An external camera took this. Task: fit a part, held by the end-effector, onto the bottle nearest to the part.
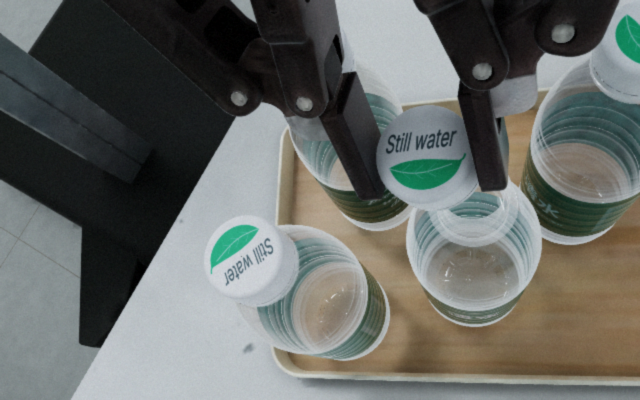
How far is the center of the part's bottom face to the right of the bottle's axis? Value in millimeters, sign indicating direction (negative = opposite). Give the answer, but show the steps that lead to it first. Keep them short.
Bottom at (435, 163), bottle at (472, 188)
Gap along the axis ≈ 8.2 mm
Pushed straight on, it lands at (436, 171)
Its miss has a component of 34.3 px to the left
Scale that way ≈ 2.99 px/mm
Offset = 34.3 / 2.99 = 11.5 mm
Answer: -11.5
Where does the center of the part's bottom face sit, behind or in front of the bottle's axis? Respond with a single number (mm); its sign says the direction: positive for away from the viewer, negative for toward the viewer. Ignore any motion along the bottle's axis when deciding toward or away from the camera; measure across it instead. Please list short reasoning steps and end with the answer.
Bottom at (435, 163), bottle at (472, 188)
Gap along the axis ≈ 8.2 mm
Pushed straight on, it lands at (436, 171)
Its miss has a component of 19.6 px away from the viewer
Scale that way ≈ 2.72 px/mm
Offset = 19.6 / 2.72 = 7.2 mm
Answer: 7.2
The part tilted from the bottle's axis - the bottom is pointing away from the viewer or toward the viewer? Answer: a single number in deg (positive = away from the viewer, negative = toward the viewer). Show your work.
Bottom at (435, 163)
10 mm back along its center line: (427, 157)
If it were straight, that would be at (433, 151)
The difference has a component of 4.9 px toward the viewer
At about 2.89 px/mm, that's 4.9 / 2.89 = 1.7 mm
Its top leans asin(1.7 / 10) = 10° that way, so its bottom points away from the viewer
Answer: 10
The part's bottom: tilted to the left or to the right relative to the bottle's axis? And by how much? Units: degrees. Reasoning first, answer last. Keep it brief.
Bottom at (435, 163)
10 mm back along its center line: (427, 157)
If it were straight, that would be at (433, 151)
The difference has a component of 6.1 px to the left
At about 3.21 px/mm, that's 6.1 / 3.21 = 1.9 mm
Its top leans asin(1.9 / 10) = 11° that way, so its bottom points to the right
Answer: right, 11°
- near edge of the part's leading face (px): (440, 211)
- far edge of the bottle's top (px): (469, 153)
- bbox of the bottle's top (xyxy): [434, 153, 512, 224]
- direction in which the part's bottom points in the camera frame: [0.43, 0.13, 0.89]
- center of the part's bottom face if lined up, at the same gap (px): (472, 180)
